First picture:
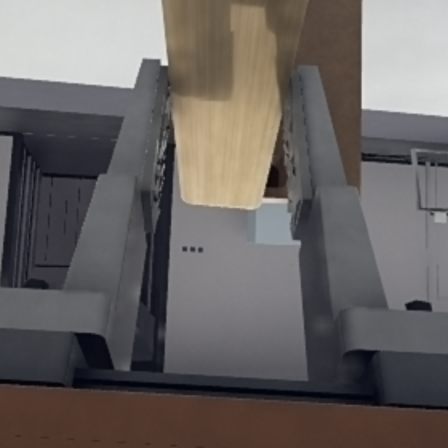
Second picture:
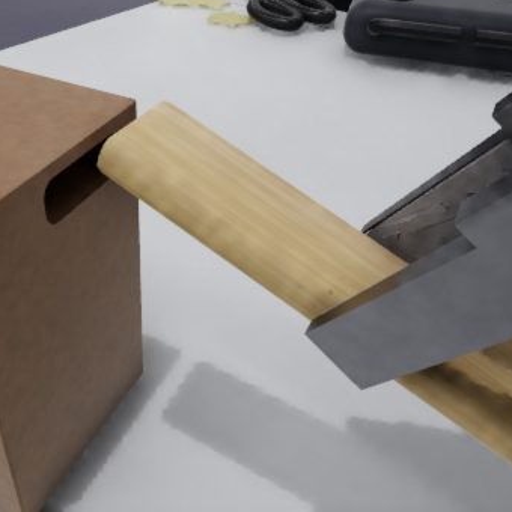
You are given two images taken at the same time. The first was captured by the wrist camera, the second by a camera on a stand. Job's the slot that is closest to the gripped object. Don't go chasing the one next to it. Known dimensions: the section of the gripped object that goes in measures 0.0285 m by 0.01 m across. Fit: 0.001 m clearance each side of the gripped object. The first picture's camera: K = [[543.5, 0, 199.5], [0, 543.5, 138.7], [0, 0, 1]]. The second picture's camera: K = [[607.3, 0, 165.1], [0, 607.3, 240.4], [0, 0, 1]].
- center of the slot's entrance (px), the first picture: [247, 170]
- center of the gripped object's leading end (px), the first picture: [221, 195]
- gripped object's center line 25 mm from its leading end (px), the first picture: [223, 163]
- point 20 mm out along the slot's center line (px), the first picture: [250, 165]
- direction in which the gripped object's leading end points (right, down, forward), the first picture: [0.01, 0.49, 0.87]
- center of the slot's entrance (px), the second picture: [85, 177]
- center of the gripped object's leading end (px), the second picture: [130, 131]
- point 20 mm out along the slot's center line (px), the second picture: [158, 200]
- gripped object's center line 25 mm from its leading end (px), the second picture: [218, 191]
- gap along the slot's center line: 7.4 mm
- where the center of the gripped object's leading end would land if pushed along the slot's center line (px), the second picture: [104, 123]
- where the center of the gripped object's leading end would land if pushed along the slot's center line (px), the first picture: [221, 195]
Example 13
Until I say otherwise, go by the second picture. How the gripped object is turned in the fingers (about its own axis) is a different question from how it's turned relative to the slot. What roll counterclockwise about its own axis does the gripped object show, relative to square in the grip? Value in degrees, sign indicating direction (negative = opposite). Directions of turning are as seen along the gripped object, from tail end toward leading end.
-2
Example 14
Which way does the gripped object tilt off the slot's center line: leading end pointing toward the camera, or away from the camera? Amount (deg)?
12° toward
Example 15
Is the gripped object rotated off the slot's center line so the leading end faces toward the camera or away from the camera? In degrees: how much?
12° toward
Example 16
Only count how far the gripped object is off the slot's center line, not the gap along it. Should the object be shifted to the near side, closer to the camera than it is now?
Yes
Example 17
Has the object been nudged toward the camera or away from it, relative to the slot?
Away from it
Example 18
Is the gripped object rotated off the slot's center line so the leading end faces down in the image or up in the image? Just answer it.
up
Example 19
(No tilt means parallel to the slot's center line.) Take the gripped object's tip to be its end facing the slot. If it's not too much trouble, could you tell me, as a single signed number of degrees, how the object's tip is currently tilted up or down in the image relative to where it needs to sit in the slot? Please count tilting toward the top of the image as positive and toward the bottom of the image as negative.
+18°
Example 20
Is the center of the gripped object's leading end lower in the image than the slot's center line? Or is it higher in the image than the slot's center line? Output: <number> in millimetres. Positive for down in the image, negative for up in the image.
-13.4
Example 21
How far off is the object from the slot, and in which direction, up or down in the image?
13.4 mm up
